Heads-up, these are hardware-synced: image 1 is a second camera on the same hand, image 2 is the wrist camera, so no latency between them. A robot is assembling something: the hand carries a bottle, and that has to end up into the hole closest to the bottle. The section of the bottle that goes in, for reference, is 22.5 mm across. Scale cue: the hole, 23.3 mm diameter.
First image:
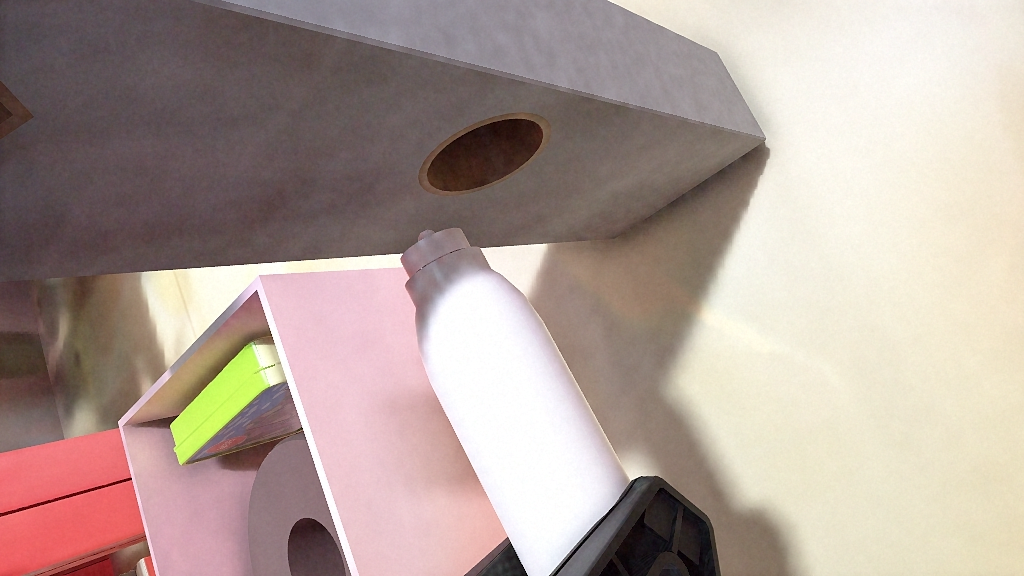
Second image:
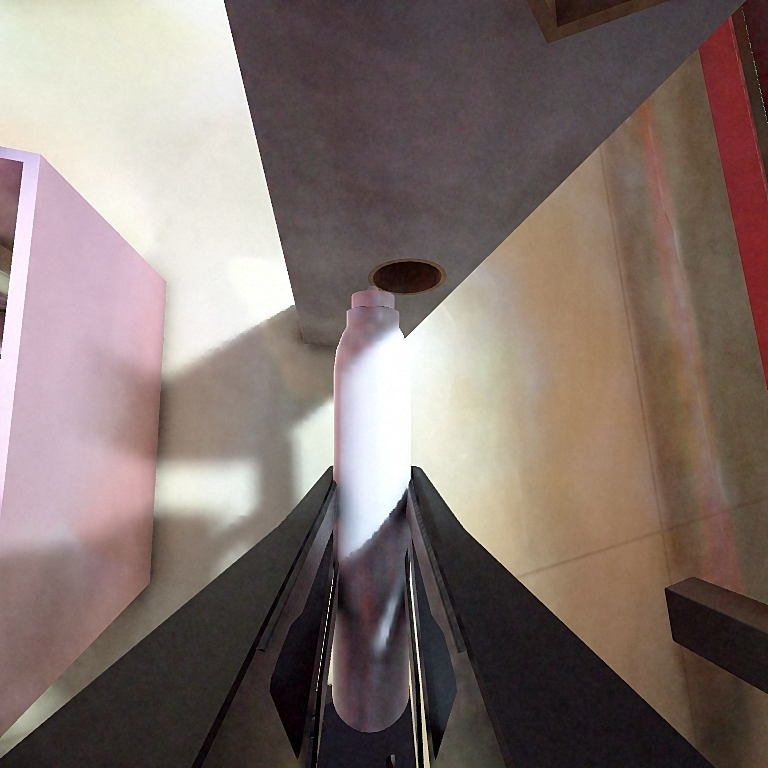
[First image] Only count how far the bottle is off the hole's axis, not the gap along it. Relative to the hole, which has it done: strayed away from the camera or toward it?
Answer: away
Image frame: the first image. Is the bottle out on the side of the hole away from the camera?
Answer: Yes
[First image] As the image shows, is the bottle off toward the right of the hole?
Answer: No
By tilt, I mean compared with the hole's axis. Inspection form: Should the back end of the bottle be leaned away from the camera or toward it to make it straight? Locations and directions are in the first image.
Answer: The back end should be leaned 5° toward the camera.
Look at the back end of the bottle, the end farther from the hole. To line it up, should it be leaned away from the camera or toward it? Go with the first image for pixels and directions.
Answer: Toward it
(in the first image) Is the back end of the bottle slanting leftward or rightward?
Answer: It slants rightward.
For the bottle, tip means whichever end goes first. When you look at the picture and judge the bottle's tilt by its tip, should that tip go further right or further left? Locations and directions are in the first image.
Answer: The tip should go further right.
